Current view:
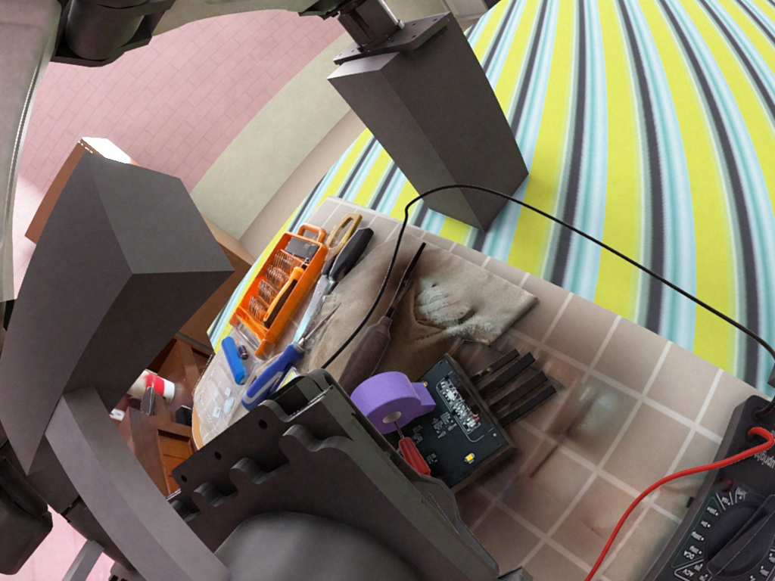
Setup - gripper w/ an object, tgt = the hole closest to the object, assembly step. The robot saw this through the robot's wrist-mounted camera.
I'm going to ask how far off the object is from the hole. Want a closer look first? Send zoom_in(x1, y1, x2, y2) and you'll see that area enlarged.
zoom_in(360, 380, 460, 480)
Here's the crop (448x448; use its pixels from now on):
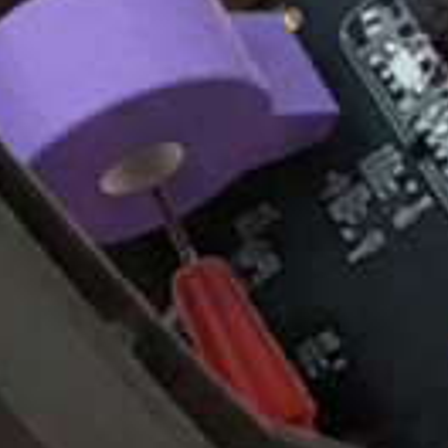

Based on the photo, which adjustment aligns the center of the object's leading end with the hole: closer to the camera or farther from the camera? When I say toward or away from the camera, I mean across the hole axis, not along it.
closer

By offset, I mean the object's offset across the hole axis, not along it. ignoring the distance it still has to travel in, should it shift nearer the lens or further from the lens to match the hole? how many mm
nearer the lens, 1.9 mm

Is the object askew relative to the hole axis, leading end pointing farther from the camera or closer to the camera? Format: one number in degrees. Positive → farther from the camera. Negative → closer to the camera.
-9.0

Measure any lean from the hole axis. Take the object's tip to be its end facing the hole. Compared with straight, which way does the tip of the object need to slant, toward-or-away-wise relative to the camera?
Away from the camera

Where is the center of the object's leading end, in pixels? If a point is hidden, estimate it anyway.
[149, 180]

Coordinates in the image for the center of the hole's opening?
[142, 168]

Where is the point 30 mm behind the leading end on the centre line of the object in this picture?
[254, 386]

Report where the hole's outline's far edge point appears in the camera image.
[151, 185]

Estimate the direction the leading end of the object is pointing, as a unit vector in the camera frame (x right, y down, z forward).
[-0.41, -0.70, 0.59]

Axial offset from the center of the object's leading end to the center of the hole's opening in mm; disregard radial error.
1.0 mm

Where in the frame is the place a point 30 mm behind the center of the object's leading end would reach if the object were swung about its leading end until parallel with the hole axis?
[251, 378]

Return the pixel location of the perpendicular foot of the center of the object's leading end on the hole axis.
[145, 175]

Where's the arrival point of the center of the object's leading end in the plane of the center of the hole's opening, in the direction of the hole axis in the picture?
[146, 174]
